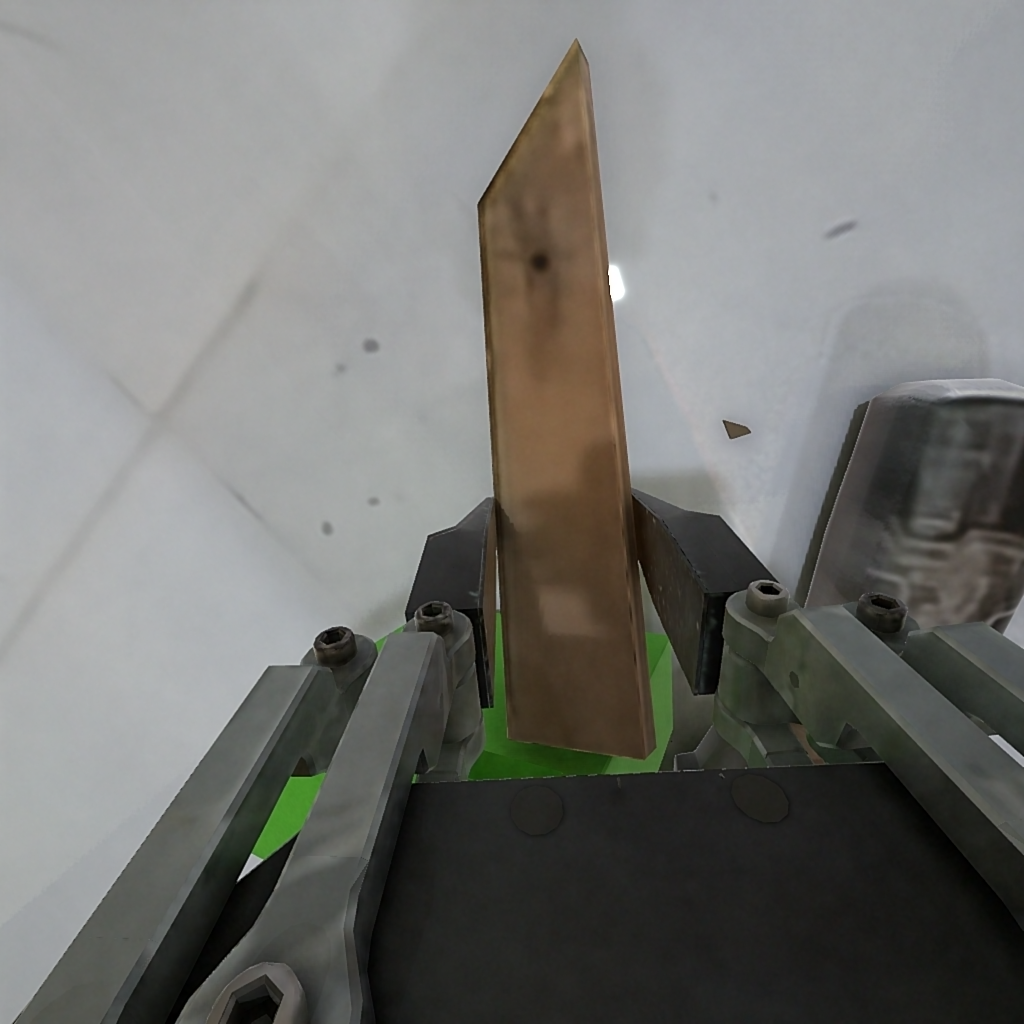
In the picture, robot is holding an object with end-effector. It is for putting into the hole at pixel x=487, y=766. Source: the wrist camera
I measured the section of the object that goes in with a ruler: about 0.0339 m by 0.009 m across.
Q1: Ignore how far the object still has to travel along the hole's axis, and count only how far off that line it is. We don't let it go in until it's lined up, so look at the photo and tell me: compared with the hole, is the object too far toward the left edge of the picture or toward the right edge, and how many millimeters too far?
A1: Toward the right edge, 21.9 mm

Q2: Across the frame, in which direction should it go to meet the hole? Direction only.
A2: left

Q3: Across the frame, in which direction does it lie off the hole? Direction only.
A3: right

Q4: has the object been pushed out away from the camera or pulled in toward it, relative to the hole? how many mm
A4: pulled in toward the camera, 2.3 mm

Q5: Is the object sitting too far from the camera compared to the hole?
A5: No

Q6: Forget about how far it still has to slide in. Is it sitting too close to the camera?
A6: Yes

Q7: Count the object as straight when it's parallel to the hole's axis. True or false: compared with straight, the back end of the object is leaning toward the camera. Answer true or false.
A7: false
